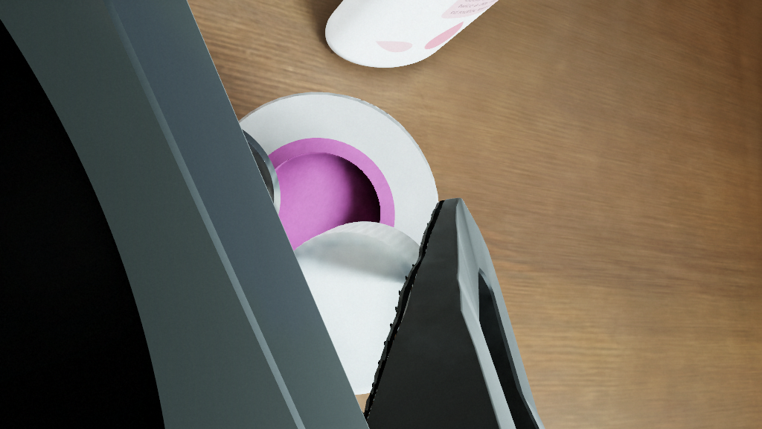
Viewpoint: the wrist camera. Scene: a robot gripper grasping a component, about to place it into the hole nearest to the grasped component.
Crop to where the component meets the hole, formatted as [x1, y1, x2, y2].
[160, 49, 540, 429]
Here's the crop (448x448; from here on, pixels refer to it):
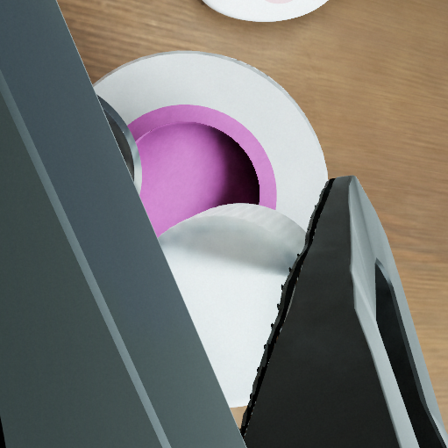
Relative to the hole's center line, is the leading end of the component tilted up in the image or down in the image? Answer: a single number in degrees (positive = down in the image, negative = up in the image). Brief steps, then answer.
Leading end at (243, 291)
10 mm back along its center line: (228, 304)
If it were straight, that would be at (241, 309)
The difference has a component of 3.9 px up in the image
At about 6.15 px/mm, that's 3.9 / 6.15 = 0.6 mm
Its tail end leans asin(0.6 / 10) = 3° that way, so its leading end points down in the image
=> +3
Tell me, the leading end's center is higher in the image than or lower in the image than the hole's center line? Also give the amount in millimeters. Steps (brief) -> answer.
Leading end at (243, 291), hole at (186, 195)
Gap along the axis ≈ 35.1 mm
Pushed straight in, it lands at (249, 244)
Its miss has a component of 48.8 px down in the image
Scale that way ≈ 4.64 px/mm
Offset = 48.8 / 4.64 = 10.5 mm
=> Lower, 10.5 mm
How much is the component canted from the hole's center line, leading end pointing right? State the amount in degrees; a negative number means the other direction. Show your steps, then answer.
Leading end at (243, 291)
10 mm back along its center line: (228, 304)
If it were straight, that would be at (241, 309)
The difference has a component of 13.1 px left
At about 6.37 px/mm, that's 13.1 / 6.37 = 2.1 mm
Its tail end leans asin(2.1 / 10) = 12° that way, so its leading end points right
=> +12
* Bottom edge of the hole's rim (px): (187, 266)
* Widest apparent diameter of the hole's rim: 147 px
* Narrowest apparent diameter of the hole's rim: 143 px
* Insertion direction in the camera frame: [0.02, -0.16, 0.99]
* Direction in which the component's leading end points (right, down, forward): [0.22, -0.10, 0.97]
